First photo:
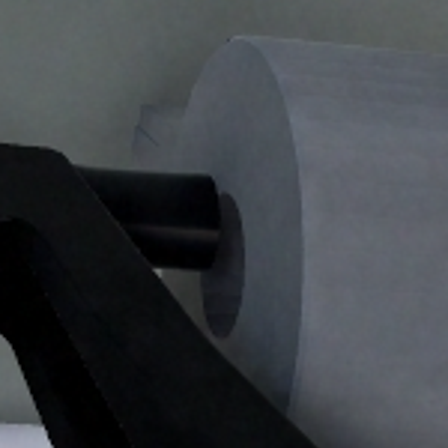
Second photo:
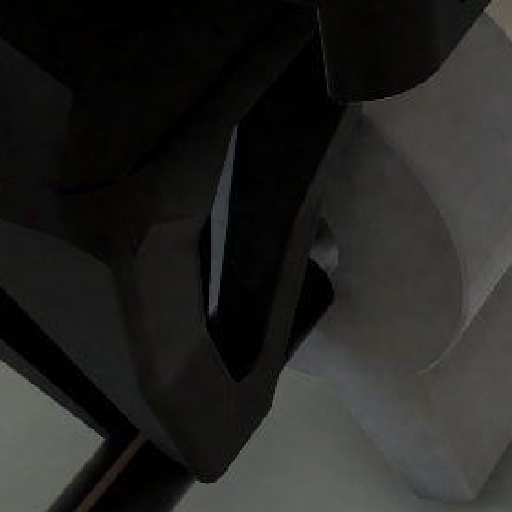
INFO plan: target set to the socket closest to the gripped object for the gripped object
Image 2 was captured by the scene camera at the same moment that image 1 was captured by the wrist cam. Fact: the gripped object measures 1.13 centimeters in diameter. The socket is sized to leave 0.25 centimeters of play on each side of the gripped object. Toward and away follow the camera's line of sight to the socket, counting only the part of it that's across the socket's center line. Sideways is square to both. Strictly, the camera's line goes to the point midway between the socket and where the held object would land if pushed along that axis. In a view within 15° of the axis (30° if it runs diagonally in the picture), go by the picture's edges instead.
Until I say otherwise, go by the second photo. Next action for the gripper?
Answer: Move the gripped object 5.2 mm left and 5.7 mm toward the camera. Then guide it straight in.
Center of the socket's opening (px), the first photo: x=221, y=265
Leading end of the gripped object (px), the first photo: x=205, y=222
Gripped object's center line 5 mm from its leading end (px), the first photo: x=163, y=219
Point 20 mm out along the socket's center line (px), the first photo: x=47, y=250
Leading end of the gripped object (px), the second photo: x=295, y=280
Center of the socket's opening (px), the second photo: x=281, y=232
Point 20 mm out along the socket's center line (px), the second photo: x=197, y=334
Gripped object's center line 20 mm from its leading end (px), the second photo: x=214, y=381
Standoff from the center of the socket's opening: 0.3 mm
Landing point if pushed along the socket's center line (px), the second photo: x=296, y=279
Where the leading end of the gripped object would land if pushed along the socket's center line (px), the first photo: x=207, y=222

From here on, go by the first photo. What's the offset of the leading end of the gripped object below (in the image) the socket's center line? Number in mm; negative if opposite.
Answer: -4.7

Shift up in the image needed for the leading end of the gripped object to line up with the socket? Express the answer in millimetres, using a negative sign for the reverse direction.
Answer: -4.7
